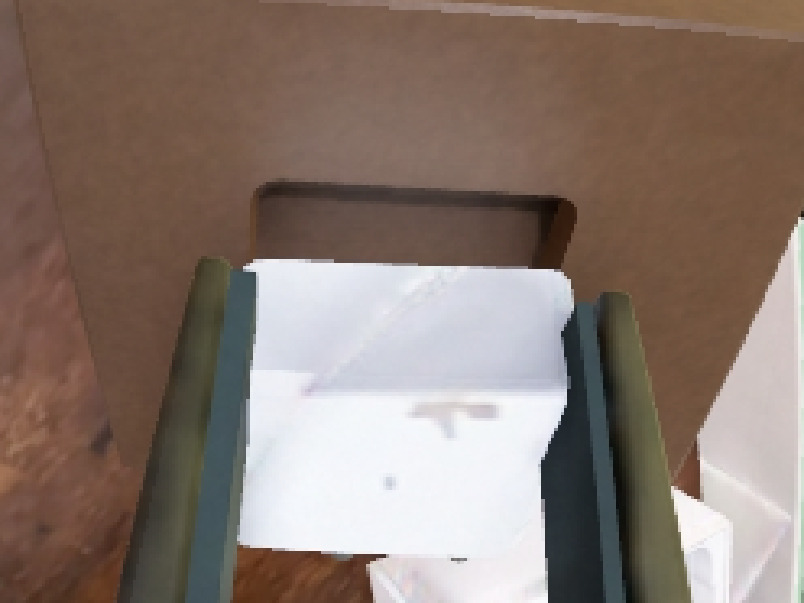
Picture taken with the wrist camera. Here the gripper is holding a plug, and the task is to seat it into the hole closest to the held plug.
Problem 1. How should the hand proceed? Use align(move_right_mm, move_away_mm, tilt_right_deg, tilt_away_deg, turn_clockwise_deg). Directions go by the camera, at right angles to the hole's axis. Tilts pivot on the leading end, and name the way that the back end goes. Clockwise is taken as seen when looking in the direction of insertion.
align(0.6, -0.4, 0, -1, 1)

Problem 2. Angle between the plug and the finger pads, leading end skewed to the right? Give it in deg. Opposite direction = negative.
1.4

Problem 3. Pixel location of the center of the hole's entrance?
(396,302)

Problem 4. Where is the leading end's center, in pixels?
(390,359)

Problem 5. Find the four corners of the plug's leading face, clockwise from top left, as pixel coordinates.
(225,249), (566,261), (522,443), (248,432)

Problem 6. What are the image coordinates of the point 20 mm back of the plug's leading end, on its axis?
(386,474)

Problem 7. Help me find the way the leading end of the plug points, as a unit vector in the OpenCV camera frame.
[0.06, -0.61, 0.79]

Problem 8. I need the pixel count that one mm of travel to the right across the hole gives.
6.5

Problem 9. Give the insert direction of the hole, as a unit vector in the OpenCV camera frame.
[0.07, -0.60, 0.80]

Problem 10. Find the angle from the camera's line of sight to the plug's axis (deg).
50.7 degrees

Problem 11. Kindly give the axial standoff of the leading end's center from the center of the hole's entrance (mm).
11 mm

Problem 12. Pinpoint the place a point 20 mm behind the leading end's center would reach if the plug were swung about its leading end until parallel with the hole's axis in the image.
(385,473)

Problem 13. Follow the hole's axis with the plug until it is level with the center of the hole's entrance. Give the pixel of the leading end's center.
(392,303)
